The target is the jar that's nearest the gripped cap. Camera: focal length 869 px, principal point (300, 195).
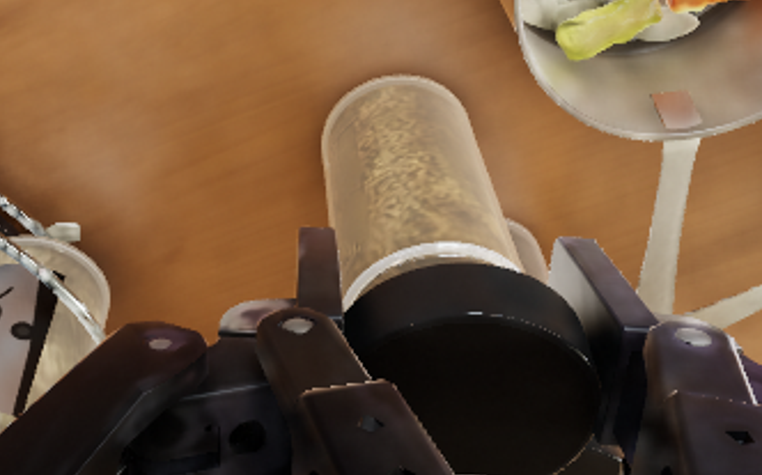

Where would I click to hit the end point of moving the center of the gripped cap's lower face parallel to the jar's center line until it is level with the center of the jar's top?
(427, 245)
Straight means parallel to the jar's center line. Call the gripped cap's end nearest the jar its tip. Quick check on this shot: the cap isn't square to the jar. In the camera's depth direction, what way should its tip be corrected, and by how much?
Toward the camera, 2°
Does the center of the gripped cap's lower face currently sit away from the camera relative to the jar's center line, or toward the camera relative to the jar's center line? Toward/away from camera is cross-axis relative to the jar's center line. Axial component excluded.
Toward
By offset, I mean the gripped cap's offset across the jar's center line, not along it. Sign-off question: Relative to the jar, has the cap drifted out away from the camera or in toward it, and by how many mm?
In toward the camera, 23 mm
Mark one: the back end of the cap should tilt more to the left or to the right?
right
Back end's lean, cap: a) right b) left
b
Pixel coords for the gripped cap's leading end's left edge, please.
(329, 380)
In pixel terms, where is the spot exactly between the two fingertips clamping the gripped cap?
(440, 275)
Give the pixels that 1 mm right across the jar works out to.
4.6
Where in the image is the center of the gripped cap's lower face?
(454, 361)
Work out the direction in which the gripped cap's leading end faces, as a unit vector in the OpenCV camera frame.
[0.04, -0.56, 0.82]
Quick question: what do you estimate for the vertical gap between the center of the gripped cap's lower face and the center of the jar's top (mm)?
32 mm
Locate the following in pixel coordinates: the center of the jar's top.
(437, 325)
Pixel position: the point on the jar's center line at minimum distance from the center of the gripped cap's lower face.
(463, 444)
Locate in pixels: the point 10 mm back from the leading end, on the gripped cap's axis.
(460, 405)
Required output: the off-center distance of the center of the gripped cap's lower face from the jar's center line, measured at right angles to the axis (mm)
23 mm
